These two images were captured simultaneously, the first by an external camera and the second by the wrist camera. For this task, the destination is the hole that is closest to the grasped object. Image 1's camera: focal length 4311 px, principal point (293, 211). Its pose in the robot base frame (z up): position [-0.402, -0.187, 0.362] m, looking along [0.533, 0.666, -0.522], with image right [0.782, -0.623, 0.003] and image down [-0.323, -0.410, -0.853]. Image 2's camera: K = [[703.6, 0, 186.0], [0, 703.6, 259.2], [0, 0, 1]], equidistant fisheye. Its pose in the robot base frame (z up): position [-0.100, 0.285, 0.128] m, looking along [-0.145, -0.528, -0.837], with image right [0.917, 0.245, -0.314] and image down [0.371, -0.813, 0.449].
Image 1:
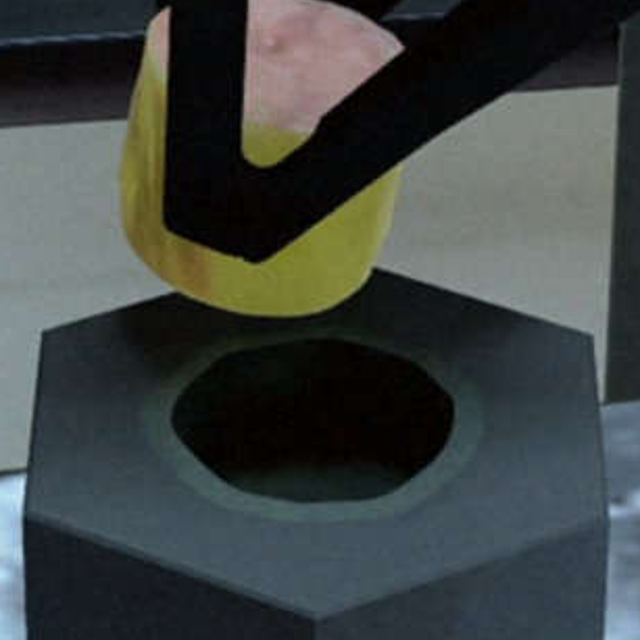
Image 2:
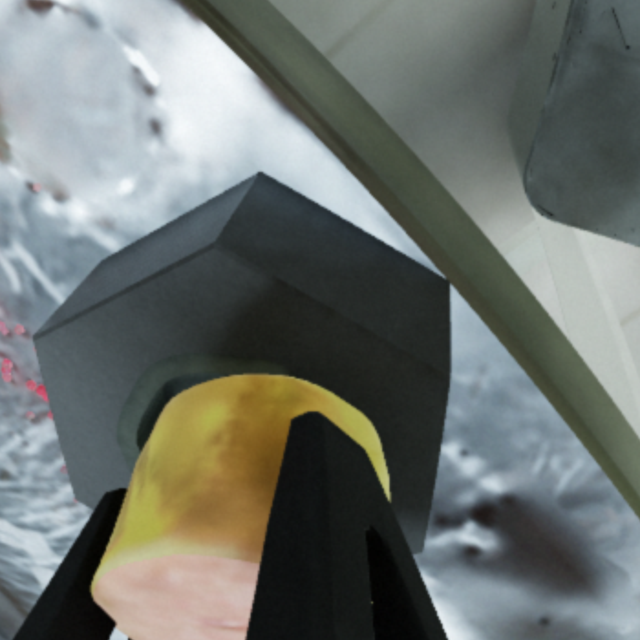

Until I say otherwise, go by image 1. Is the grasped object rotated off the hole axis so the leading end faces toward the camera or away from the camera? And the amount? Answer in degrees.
Toward, 0.8°

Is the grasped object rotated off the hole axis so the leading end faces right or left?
Left

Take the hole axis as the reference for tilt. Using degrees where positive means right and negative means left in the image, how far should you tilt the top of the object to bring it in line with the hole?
-9.7°

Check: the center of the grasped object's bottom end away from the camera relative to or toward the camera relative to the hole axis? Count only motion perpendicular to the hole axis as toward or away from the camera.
Away

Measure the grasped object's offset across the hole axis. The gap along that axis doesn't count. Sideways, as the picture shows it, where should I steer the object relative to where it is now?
Further right

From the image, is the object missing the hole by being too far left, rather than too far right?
Yes

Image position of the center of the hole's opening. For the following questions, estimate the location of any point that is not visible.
(316, 419)

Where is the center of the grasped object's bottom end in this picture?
(246, 255)

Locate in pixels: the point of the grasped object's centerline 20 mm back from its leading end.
(271, 131)

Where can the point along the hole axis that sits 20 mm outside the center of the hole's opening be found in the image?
(317, 295)

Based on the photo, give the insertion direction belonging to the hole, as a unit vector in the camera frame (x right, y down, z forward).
[0.00, 0.85, 0.52]

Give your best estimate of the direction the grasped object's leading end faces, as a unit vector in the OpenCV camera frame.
[-0.17, 0.85, 0.50]

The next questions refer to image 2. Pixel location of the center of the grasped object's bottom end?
(267, 444)

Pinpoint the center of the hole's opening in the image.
(232, 455)

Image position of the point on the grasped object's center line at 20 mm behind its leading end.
(248, 552)

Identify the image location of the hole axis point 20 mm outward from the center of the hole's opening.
(200, 532)

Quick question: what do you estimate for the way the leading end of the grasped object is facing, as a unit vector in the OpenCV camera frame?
[0.20, -0.57, 0.80]

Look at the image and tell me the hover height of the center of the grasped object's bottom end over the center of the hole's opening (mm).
14.7 mm

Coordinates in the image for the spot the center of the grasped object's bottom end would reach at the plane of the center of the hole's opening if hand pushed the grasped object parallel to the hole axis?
(286, 388)

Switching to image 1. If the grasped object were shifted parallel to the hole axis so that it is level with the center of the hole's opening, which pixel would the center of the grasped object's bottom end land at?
(246, 345)

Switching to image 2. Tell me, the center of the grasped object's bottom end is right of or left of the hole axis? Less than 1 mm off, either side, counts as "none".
Right

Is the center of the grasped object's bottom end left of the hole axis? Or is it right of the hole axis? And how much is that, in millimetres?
Right, 5.0 mm
